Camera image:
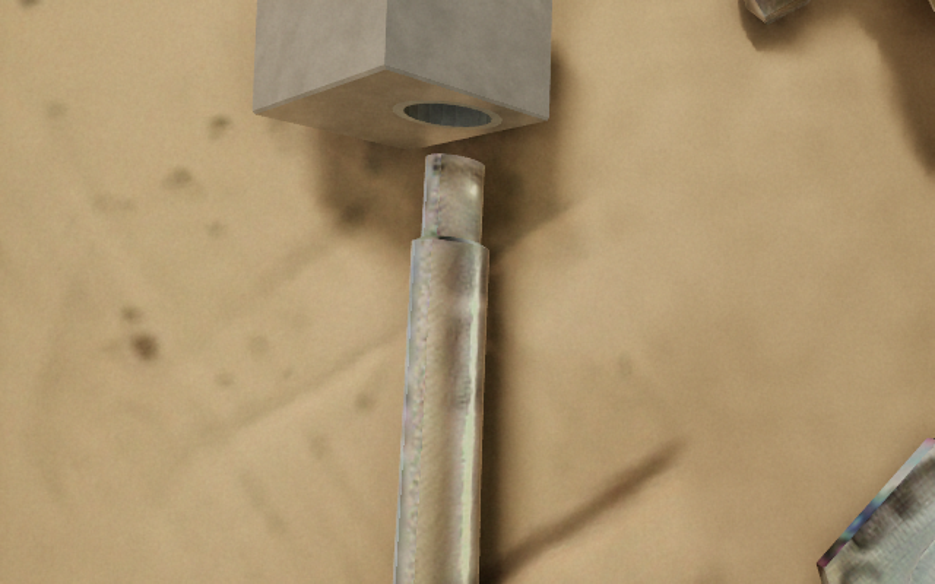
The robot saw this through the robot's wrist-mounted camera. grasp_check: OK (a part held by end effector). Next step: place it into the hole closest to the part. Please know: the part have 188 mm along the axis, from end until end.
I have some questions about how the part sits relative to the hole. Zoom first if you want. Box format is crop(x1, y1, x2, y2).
crop(210, 40, 680, 510)
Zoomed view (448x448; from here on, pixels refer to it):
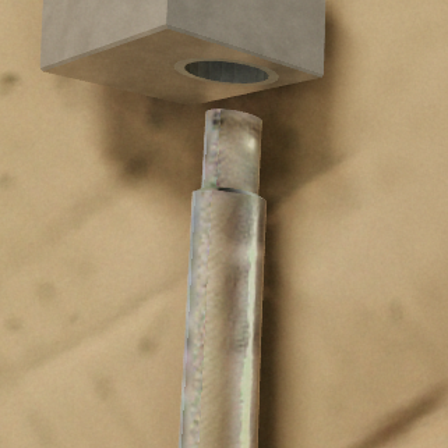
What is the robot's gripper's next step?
Shift the part 1.6 mm to the left. Then push it straight in.
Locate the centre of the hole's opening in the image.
[227, 72]
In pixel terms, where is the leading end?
[234, 115]
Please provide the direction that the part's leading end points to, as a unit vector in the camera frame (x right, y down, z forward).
[0.04, -1.00, 0.06]
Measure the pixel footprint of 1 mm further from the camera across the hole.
1.3
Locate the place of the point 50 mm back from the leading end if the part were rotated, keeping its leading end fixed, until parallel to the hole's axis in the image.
[226, 368]
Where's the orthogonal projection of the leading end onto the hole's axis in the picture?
[226, 115]
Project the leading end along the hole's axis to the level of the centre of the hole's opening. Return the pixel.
[235, 72]
